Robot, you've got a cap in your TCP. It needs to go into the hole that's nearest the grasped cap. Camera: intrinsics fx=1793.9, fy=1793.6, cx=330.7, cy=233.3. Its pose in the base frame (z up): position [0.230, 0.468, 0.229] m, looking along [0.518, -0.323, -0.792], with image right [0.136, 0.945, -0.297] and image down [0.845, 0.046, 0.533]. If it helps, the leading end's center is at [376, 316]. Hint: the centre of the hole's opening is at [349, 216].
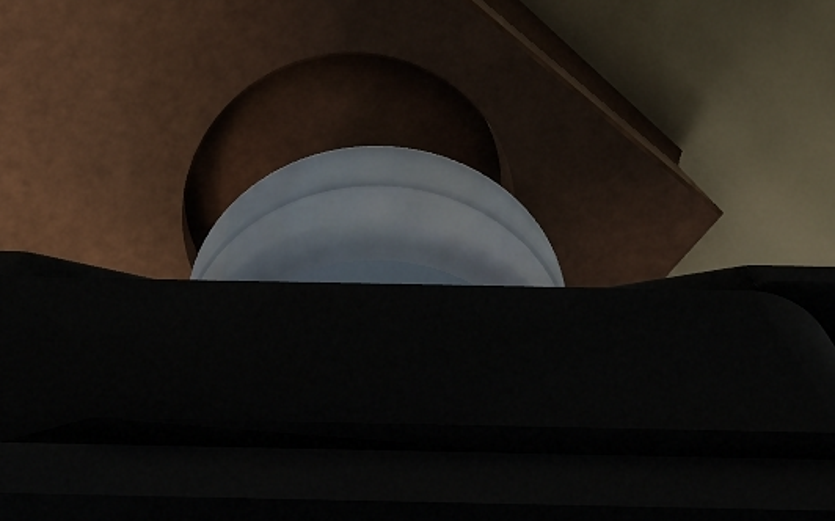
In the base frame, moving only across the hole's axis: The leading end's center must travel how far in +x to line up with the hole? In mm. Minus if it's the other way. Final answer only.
-0.3

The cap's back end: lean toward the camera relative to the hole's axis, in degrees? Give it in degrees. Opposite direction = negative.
-9

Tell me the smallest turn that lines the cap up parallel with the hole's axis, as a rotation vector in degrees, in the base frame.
[-6, -9, 2]

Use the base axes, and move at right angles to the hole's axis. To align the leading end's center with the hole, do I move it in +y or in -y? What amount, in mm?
0.3 mm -y

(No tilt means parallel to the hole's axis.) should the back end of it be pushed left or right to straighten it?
right

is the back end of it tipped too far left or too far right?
left

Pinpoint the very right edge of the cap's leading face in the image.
[563, 281]

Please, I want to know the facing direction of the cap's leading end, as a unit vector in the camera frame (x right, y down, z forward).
[0.02, -0.45, 0.89]

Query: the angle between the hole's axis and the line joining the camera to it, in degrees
17

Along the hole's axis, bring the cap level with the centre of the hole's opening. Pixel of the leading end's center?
[351, 218]
